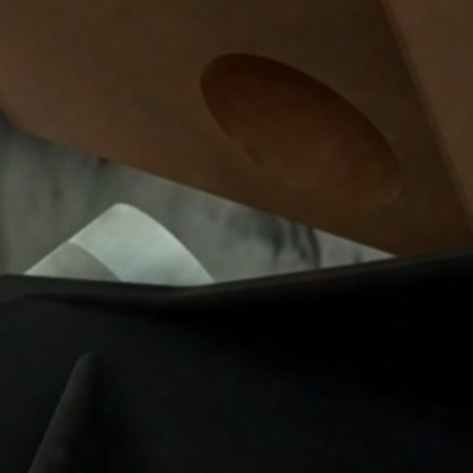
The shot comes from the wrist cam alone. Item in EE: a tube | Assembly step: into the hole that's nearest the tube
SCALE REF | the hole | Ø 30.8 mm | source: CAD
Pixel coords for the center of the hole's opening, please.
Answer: (295, 133)

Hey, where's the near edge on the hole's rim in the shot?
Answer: (330, 87)

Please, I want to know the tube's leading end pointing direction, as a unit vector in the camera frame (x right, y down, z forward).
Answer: [0.79, -0.59, 0.20]

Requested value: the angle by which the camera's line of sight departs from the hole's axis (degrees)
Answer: 64

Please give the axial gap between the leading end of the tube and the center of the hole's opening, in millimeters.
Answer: 25.2

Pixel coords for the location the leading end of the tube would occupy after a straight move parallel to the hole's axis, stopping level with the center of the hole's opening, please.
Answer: (279, 149)

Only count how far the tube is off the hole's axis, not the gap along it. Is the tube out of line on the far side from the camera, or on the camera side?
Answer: On the far side from the camera, 7.1 mm.

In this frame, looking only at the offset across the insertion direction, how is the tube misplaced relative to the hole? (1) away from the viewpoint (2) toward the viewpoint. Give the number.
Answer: 1

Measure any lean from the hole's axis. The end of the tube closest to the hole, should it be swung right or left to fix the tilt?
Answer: It should be swung left.

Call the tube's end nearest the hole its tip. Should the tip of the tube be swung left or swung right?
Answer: It should be swung left.

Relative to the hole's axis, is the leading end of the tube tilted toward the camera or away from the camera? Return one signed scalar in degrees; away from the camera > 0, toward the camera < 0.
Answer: 2

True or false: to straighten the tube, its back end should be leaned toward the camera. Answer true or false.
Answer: false

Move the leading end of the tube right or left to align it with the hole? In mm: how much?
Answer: 0.4 mm right
